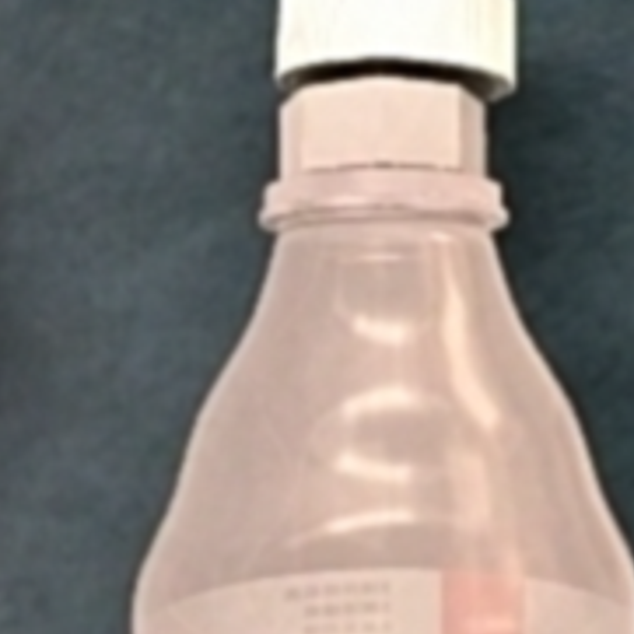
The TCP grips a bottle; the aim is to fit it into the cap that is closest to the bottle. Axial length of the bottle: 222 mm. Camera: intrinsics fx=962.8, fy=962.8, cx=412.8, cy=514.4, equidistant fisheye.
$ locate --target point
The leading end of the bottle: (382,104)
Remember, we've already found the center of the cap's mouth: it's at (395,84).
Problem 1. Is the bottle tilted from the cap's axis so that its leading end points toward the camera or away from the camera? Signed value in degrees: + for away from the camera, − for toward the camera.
4
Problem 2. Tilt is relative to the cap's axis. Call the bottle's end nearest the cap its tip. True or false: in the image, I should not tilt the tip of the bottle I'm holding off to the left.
True
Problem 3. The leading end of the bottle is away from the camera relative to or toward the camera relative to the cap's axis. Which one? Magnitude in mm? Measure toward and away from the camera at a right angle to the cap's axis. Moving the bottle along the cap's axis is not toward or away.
Hard to tell from this view: somewhere between 7.0 mm toward and 3.0 mm away. I'd look again from closer, or from another side.
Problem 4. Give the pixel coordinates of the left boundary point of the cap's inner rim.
(290,83)
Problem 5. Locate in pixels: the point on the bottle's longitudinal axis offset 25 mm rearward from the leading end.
(383,291)
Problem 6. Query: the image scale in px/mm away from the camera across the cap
1.5
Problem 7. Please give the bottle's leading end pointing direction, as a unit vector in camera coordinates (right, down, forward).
[-0.01, -0.99, -0.17]
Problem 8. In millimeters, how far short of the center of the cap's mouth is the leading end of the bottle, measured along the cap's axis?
3.3 mm
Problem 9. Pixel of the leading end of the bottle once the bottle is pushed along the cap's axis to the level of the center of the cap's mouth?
(383,80)
